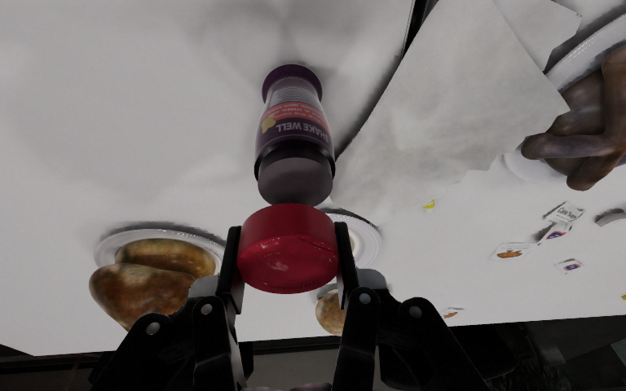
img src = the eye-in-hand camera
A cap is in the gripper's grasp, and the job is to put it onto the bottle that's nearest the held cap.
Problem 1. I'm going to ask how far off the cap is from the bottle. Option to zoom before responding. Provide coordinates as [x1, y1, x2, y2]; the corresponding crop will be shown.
[190, 100, 410, 320]
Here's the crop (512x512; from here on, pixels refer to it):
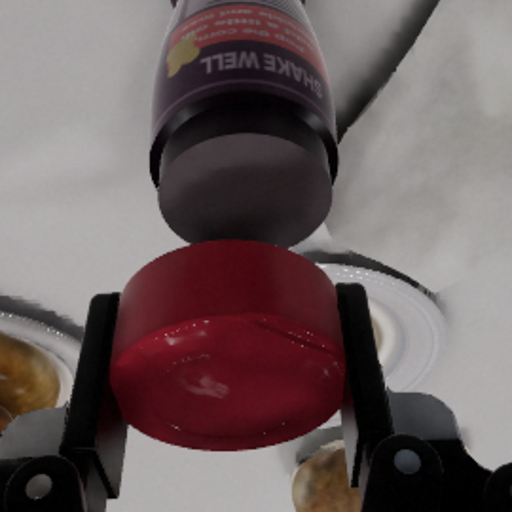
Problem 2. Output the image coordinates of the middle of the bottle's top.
[246, 201]
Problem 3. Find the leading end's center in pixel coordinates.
[230, 315]
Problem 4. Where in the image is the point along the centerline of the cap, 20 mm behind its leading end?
[231, 393]
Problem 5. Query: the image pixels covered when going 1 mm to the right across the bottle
4.2
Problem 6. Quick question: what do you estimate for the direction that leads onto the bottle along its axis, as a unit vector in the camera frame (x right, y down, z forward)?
[-0.07, -0.73, 0.68]
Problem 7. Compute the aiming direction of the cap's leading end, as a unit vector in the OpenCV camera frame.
[-0.07, -0.69, 0.72]
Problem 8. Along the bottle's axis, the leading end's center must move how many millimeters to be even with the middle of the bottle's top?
26.0 mm
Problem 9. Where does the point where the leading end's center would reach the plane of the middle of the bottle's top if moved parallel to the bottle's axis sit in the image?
[229, 230]
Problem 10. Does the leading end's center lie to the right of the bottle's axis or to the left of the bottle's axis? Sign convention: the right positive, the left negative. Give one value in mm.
-4.2
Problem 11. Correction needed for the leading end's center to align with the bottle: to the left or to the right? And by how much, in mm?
right, 4.2 mm
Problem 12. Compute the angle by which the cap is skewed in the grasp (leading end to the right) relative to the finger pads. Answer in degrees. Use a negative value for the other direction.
-1
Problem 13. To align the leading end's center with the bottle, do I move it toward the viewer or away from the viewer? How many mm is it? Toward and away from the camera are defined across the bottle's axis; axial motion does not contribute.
toward, 10.3 mm
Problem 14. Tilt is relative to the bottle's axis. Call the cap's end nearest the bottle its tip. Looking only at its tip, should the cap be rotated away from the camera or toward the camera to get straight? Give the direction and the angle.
Toward the camera, 3°
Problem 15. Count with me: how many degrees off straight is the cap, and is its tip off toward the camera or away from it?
3 degrees, away from the camera.
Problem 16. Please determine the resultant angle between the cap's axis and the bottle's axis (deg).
3°
